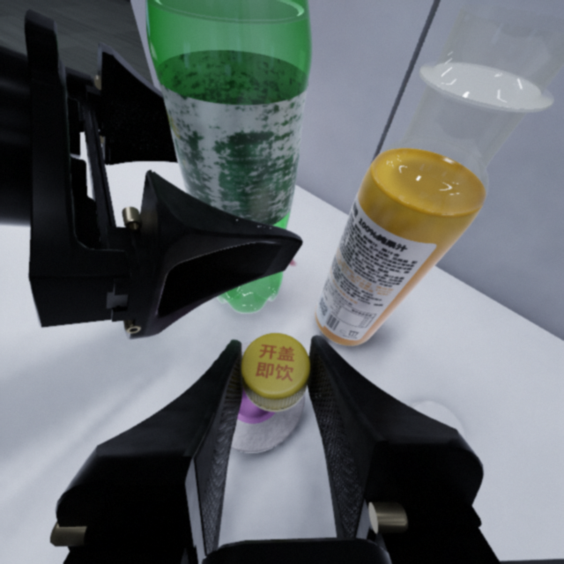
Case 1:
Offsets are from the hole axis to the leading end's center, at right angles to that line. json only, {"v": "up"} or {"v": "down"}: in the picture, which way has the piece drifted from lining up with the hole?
{"v": "down"}
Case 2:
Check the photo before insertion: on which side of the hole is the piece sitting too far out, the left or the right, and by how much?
The right, 11.3 mm
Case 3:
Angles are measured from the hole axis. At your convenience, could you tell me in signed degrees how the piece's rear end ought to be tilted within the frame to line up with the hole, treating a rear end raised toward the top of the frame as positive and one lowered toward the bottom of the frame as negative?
-7°
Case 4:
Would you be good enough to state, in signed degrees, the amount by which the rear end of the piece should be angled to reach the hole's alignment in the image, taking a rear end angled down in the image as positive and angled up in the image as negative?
+7°
